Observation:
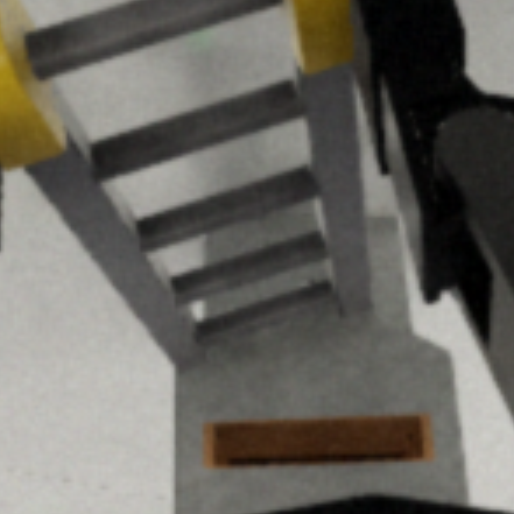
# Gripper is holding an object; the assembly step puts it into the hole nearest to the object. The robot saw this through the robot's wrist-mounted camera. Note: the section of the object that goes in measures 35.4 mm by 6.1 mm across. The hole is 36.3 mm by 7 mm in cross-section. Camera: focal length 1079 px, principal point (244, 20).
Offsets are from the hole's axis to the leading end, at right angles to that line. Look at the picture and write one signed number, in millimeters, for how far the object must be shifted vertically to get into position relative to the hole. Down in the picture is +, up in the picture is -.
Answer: +17.3 mm
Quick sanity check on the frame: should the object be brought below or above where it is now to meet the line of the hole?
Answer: Below
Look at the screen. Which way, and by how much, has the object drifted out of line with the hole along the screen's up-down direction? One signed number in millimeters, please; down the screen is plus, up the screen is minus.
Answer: -17.3 mm
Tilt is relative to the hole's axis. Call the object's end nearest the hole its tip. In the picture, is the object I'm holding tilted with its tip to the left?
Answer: No
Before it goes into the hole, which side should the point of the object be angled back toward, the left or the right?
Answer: It should be angled back toward the left.
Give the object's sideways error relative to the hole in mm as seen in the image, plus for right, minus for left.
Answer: -6.9 mm
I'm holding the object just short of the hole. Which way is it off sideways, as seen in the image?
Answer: Left.
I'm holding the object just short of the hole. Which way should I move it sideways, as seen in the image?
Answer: Right.
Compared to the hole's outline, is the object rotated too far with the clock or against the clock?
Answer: against
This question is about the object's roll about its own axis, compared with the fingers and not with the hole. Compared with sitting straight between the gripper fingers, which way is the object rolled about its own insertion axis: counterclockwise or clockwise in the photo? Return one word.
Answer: counterclockwise
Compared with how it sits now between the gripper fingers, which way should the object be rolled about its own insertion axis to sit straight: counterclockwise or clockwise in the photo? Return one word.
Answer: clockwise
